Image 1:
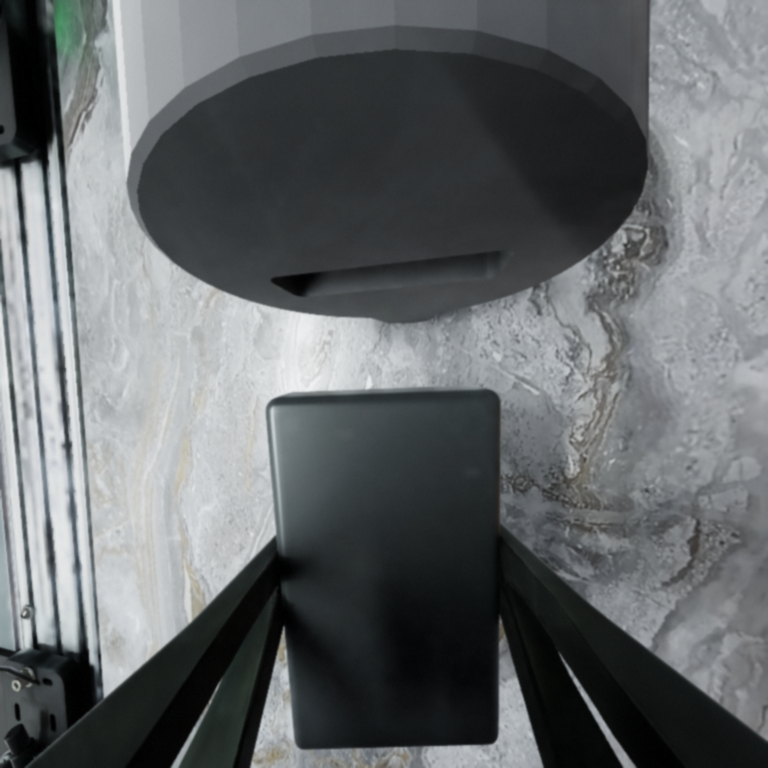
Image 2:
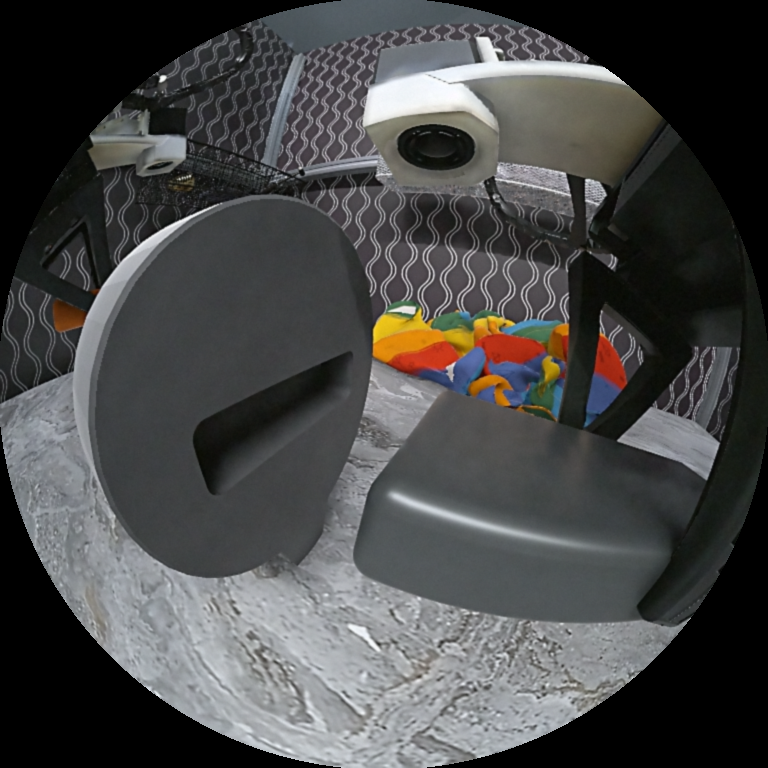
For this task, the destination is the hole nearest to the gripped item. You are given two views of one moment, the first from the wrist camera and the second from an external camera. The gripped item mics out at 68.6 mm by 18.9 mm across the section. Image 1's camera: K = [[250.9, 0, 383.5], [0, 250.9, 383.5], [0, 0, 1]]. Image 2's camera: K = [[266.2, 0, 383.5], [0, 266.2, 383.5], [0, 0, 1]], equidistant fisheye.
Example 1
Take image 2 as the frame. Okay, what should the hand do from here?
Tilt the gripped item's tail end 3° toward the top of the picture, pivoting on its leading end. Turn it 10° anticlockwise, as seen from its tail end. Move the gripped item 0.8 mm toward the top of the picture and 2.0 mm away from the viewer. Then slide it straight in.
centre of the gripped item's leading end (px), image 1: (382, 390)
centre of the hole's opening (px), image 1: (385, 278)
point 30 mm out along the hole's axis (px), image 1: (388, 375)
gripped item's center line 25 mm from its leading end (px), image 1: (385, 467)
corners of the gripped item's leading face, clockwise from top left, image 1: (263, 398), (287, 391), (478, 383), (501, 389)
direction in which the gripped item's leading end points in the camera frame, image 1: [-0.04, -0.99, -0.10]
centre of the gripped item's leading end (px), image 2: (412, 444)
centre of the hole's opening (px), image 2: (297, 406)
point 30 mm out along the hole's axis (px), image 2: (396, 436)
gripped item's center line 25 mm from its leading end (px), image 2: (512, 475)
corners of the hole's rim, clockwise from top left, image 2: (188, 427), (353, 348), (350, 395), (212, 502)
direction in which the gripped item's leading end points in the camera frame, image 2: [-0.92, -0.28, 0.28]
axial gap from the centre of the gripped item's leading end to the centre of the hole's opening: 34.7 mm
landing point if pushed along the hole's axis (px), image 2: (293, 407)
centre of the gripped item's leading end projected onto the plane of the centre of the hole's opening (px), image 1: (378, 278)
